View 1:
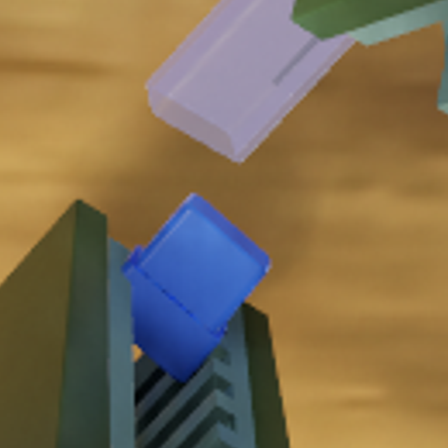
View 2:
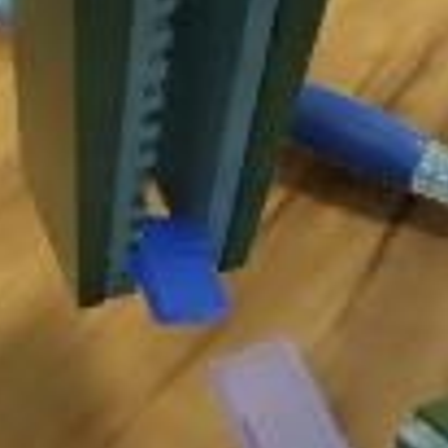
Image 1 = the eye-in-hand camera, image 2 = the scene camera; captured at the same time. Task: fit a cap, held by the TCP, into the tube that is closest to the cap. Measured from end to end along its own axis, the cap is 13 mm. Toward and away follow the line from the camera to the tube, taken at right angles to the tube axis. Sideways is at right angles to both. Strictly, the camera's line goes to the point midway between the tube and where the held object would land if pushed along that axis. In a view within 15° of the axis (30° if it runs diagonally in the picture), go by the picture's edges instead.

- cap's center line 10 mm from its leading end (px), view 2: (163, 244)
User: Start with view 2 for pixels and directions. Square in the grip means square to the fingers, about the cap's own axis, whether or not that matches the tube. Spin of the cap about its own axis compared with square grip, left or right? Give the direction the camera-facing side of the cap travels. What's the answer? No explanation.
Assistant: right
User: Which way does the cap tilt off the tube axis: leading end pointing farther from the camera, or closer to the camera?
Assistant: farther
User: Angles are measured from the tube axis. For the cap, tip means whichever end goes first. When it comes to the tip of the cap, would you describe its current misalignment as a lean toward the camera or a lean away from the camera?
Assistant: Away
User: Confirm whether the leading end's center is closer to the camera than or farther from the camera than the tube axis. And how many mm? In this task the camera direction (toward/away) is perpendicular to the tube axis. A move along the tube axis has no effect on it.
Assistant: 8.5 mm closer
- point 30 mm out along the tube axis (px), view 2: (159, 176)
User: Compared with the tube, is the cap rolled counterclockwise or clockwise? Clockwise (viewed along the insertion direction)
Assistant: counterclockwise
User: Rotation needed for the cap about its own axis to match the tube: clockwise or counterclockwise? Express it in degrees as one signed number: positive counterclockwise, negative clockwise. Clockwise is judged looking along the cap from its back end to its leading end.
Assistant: -29
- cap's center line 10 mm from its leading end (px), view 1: (160, 314)
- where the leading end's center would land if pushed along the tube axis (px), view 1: (254, 205)
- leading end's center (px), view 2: (193, 316)
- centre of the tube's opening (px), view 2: (248, 356)
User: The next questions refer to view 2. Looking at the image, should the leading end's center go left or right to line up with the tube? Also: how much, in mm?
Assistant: 3.7 mm right
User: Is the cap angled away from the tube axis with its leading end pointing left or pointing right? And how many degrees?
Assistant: 2° left
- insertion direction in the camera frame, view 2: [0.32, 0.72, -0.62]
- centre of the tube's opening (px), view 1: (193, 123)
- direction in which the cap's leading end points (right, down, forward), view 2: [0.32, 0.78, -0.53]
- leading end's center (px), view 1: (230, 230)
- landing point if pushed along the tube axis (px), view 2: (204, 339)
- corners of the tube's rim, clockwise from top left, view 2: (211, 361), (285, 335), (283, 352), (210, 377)
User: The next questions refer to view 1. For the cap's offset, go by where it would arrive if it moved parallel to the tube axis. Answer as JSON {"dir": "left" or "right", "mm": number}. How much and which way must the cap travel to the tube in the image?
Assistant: {"dir": "left", "mm": 8.7}
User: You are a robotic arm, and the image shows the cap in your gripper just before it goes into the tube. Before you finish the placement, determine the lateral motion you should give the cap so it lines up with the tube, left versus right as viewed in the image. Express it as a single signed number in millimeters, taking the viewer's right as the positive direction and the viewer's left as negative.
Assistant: -8.7 mm
